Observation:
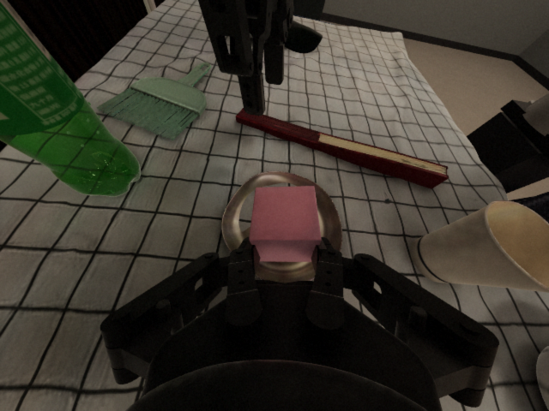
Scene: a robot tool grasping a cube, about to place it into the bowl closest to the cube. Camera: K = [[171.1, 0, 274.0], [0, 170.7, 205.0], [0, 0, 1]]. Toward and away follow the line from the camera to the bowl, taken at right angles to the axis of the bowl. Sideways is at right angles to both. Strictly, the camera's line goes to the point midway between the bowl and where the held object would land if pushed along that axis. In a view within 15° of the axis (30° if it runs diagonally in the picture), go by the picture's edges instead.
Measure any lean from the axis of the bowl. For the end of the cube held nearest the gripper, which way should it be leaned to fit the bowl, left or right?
right
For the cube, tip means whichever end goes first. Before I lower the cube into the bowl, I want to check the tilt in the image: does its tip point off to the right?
Yes
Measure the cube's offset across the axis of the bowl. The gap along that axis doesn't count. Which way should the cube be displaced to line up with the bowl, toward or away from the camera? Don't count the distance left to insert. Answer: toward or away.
away
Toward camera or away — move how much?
23.1 mm away from the camera.
